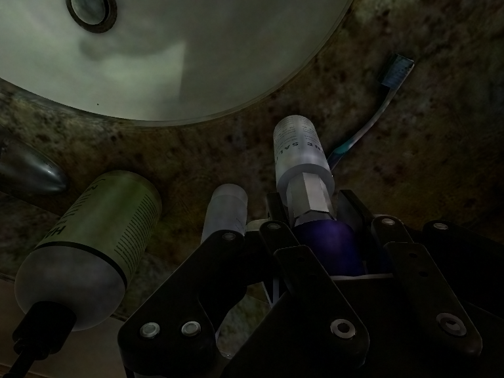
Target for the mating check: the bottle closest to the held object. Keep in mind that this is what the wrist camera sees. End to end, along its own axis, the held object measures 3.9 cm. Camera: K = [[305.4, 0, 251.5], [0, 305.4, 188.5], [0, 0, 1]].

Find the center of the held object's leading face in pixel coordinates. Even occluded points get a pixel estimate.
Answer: (317, 239)
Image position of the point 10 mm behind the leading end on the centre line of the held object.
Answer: (321, 258)
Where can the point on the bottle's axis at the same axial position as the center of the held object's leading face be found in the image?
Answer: (316, 236)
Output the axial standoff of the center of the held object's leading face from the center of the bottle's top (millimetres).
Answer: 6.6 mm
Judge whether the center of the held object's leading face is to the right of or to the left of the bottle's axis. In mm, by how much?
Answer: right, 0.4 mm
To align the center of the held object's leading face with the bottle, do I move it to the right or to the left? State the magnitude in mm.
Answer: left, 0.4 mm
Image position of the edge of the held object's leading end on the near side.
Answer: (313, 219)
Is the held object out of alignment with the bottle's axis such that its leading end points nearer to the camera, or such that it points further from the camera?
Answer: nearer
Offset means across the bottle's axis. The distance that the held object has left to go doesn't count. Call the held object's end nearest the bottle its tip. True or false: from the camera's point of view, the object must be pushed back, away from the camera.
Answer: False
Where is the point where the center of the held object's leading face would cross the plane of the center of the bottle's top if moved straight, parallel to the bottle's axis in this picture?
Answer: (315, 230)
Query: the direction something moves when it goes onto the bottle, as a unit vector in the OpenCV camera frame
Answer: [0.03, -0.55, 0.84]
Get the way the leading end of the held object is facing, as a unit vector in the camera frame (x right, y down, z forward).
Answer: [-0.03, -0.74, 0.67]
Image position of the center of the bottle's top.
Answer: (314, 227)
